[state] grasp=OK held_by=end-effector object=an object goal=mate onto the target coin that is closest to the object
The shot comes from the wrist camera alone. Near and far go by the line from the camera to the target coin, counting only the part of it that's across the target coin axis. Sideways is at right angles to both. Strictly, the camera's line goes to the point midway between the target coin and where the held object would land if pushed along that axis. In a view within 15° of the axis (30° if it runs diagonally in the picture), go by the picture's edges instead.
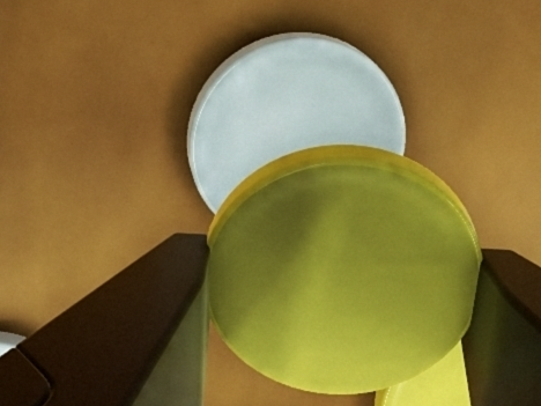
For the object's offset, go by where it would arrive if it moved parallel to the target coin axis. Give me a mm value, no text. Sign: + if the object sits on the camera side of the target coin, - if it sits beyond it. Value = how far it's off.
-2.5
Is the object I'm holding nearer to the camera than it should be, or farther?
It's farther than it should be.
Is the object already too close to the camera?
No
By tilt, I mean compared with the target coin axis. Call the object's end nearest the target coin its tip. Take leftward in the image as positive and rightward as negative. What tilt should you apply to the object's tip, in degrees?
13°
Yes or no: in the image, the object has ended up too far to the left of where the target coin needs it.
Yes
